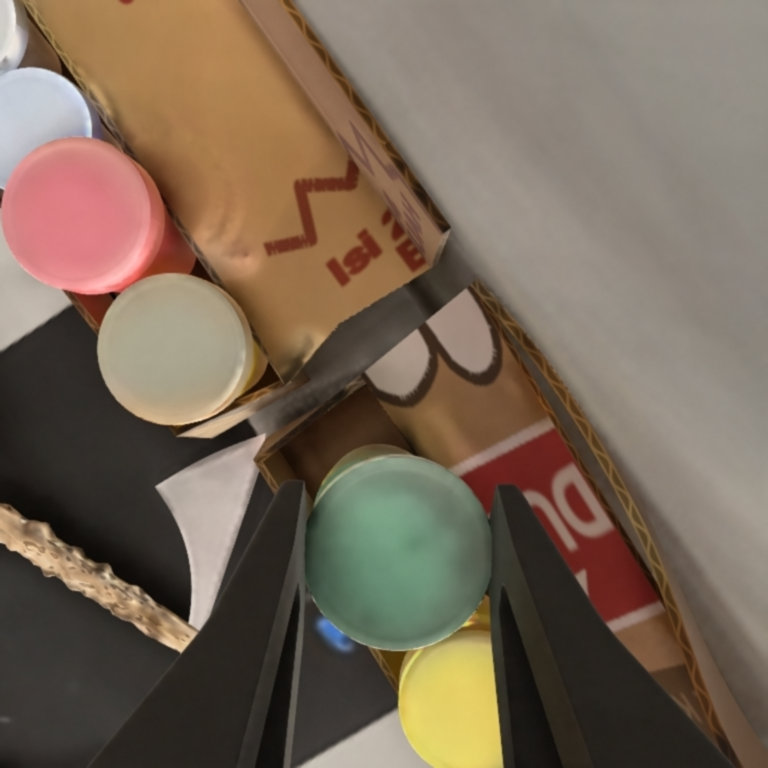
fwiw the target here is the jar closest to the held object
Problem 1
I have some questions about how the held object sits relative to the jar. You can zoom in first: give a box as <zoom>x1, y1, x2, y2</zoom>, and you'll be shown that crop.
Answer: <zoom>260, 360, 570, 670</zoom>
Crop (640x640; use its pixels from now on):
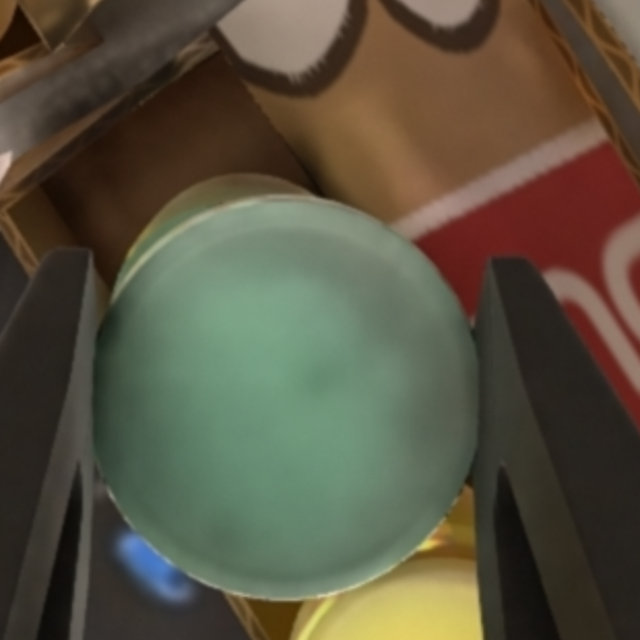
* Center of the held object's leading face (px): (281, 382)
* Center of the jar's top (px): (236, 331)
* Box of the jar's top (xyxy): [106, 202, 365, 460]
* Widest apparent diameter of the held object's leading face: 379 px
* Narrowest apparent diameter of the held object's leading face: 372 px
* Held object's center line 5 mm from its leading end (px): (284, 391)
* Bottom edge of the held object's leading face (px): (281, 572)
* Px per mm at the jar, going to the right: 10.3
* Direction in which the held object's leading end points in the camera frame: [-0.03, 0.05, 1.00]
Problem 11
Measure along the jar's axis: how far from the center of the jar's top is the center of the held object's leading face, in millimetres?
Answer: Hard to tell from nearly end-on: roughly 12 to 29 mm. A look from the side would help.
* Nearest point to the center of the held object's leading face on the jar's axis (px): (222, 390)
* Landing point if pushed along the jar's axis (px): (285, 324)
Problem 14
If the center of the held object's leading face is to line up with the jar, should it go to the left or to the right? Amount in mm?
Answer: 4.8 mm left
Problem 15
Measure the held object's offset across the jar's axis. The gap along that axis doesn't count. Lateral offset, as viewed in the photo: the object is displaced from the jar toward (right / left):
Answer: Right
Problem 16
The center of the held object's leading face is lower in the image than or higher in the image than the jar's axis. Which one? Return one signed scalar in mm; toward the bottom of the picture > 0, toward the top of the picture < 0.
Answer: -0.7
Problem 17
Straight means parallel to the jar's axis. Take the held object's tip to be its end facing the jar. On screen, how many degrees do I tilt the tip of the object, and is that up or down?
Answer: 4°, up
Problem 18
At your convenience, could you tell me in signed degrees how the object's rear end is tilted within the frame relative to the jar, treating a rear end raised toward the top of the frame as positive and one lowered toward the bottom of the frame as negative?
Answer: +4°
